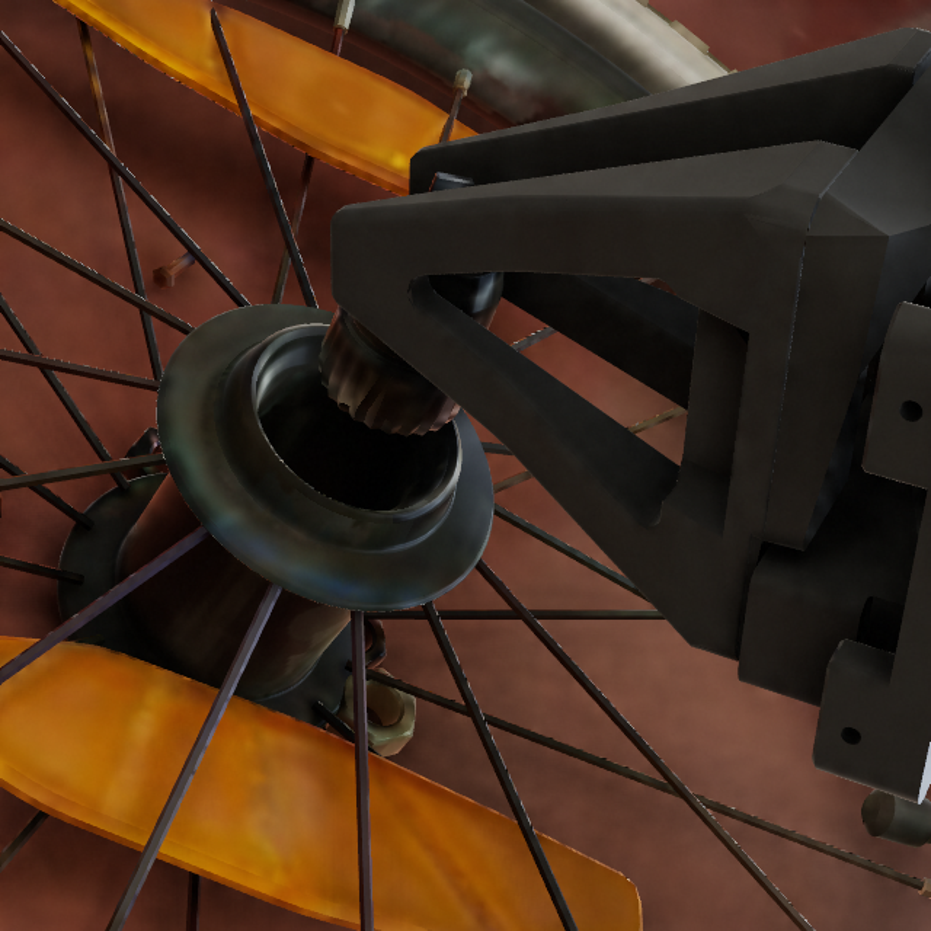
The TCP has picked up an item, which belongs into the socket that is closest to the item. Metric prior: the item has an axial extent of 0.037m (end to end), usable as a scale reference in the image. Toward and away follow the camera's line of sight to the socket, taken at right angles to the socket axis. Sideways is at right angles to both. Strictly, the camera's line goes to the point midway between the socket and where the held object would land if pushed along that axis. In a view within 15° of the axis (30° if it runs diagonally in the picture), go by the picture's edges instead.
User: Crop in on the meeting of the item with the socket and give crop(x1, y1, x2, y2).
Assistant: crop(200, 280, 570, 650)
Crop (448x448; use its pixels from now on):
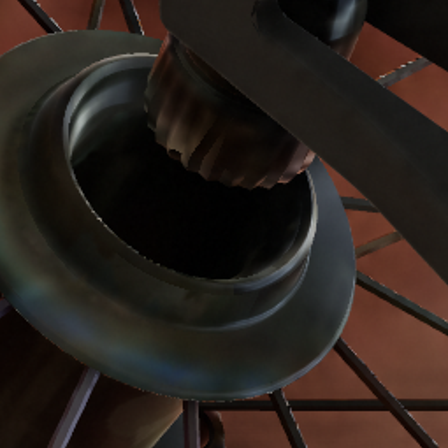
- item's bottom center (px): (226,132)
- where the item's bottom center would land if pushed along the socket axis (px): (206,159)
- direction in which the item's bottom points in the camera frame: [-0.32, 0.69, 0.65]
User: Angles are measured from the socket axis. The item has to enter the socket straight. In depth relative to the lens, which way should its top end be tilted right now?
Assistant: Toward the lens
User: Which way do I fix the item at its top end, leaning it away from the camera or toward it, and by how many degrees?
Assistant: Toward the camera, 3.6°
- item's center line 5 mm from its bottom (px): (237,104)
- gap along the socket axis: 6 mm
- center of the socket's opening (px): (189,167)
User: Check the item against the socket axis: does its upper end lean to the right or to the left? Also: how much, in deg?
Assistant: left, 11.1 deg
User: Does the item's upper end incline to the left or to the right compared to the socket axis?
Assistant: left
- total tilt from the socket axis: 11.6 deg
